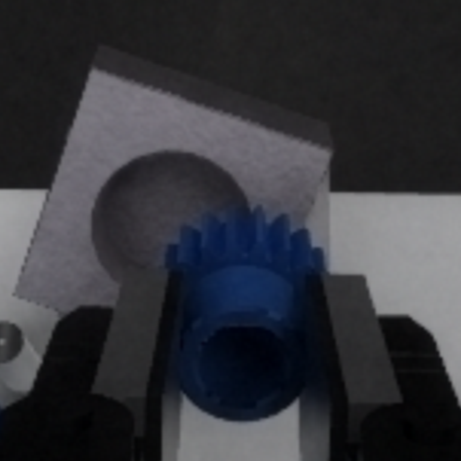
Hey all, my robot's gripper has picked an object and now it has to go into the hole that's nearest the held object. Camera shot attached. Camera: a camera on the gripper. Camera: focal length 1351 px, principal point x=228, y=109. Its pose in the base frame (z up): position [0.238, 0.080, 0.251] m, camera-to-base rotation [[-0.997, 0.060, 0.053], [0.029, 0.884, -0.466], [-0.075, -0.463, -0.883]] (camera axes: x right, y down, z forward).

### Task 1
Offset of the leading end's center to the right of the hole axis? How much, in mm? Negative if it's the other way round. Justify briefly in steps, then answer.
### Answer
Leading end at x=243, y=282, hole at x=171, y=228
Gap along the axis ≈ 21.7 mm
Pushed straight in, it lands at x=241, y=226
Its miss has a component of 69.8 px to the right
Scale that way ≈ 6.94 px/mm
Offset = 69.8 / 6.94 = 10.1 mm
Final answer: +10.1

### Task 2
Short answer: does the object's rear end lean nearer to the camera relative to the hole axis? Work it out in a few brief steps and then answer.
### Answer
If it were straight, the object would be seen about 22° from end-on
It's seen about 28° from end-on
Its rear end leans 28 - 22 = 6° further from the camera, so its leading end points nearer to the camera
Final answer: no

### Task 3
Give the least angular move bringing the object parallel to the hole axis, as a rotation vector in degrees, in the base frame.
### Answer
[6, 0, 1]

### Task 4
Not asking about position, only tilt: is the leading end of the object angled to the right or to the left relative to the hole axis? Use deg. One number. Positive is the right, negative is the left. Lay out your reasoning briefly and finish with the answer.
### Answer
Leading end at x=243, y=282
20 mm back along its center line: x=243, y=365
If it were straight, that would be at x=244, y=348
The difference has a component of 0.0 px to the right
At about 8.74 px/mm, that's 0.0 / 8.74 = 0.0 mm
Its rear end leans asin(0.0 / 20) = 0° that way
Final answer: 0

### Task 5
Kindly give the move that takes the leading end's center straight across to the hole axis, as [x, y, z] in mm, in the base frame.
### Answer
[10.1, -0.1, 0.6]

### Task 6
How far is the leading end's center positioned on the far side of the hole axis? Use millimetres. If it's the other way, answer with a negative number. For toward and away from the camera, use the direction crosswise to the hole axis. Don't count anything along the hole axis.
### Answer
-0.8

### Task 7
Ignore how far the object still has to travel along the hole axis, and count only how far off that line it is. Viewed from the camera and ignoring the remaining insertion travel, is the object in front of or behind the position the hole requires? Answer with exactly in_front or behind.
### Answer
in_front
